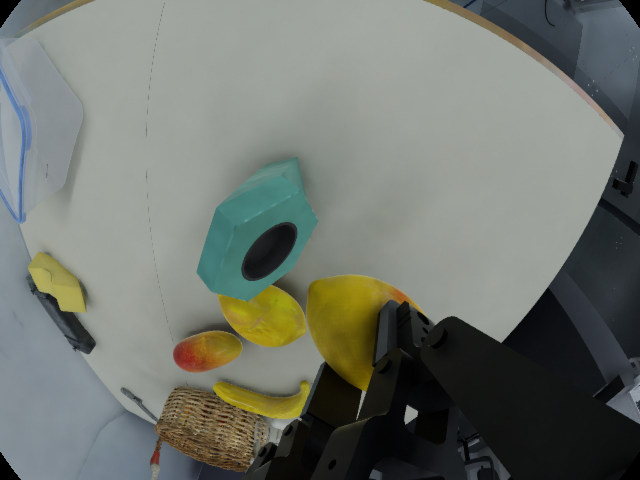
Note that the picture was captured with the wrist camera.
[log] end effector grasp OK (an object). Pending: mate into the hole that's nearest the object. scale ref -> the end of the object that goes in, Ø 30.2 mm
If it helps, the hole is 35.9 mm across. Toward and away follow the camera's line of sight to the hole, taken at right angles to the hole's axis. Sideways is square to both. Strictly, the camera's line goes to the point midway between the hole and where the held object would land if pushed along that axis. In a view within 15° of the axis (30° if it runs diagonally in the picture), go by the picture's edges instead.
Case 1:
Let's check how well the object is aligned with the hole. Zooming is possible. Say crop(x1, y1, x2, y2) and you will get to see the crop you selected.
crop(210, 160, 400, 350)
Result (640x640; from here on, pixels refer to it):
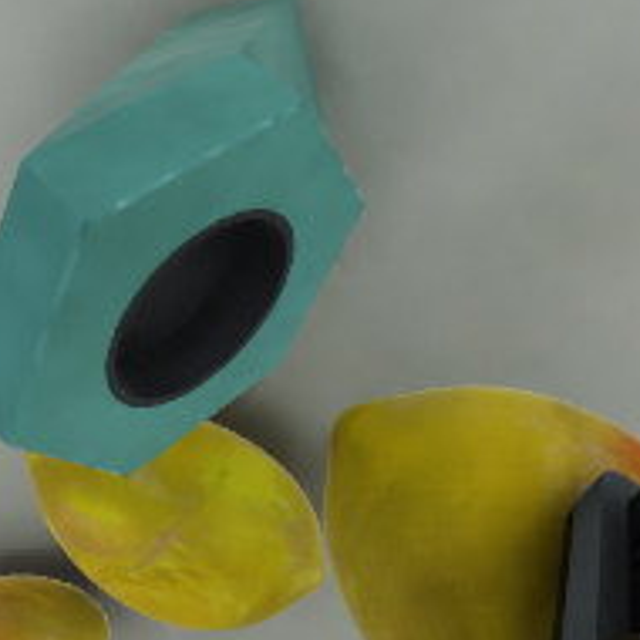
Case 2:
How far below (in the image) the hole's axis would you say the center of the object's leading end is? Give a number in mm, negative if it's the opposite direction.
-2.2
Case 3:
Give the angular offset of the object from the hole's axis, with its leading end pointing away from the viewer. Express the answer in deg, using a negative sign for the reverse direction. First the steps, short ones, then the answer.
If it were straight, the object would be seen about 73° from end-on
It's seen about 81° from end-on
Its rear end leans 81 - 73 = 8° away from the viewer, so its leading end points toward the viewer
=> -8
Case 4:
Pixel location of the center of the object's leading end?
[340, 415]
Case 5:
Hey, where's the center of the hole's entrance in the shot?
[205, 312]
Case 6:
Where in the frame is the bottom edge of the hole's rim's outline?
[130, 395]
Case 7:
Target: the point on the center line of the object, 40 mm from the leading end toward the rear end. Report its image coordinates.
[548, 592]
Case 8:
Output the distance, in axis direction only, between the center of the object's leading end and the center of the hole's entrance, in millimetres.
28.3 mm
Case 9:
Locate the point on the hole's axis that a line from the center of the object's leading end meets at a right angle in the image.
[330, 427]
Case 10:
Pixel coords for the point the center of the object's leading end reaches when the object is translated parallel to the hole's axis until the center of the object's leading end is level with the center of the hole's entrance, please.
[213, 301]
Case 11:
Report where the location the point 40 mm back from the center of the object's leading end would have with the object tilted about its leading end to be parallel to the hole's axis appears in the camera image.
[549, 595]
